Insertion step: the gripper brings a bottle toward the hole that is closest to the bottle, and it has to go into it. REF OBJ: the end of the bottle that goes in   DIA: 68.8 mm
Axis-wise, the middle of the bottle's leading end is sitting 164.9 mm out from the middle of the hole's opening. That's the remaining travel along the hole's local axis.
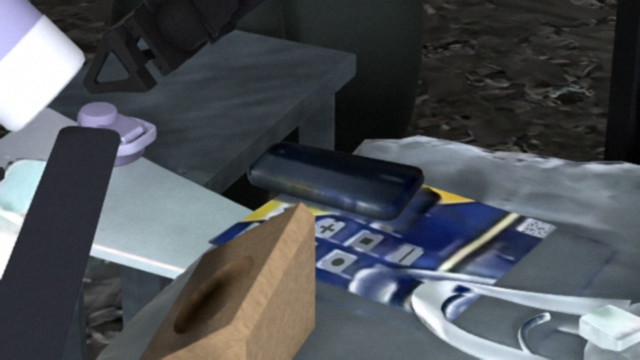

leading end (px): [51, 96]
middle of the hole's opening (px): [213, 294]
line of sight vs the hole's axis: 73°
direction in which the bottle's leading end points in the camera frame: [0.70, 0.68, 0.20]
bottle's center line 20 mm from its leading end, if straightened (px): [30, 74]
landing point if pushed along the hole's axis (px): [224, 276]
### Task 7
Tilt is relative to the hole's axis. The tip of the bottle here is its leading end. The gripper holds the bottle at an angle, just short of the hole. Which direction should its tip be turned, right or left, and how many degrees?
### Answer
Left, 3 degrees
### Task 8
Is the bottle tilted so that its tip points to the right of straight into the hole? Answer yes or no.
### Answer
yes
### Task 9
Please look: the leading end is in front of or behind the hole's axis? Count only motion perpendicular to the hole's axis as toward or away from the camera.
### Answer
behind
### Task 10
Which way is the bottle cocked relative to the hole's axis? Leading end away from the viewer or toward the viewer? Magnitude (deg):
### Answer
5° toward
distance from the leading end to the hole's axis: 18.4 mm
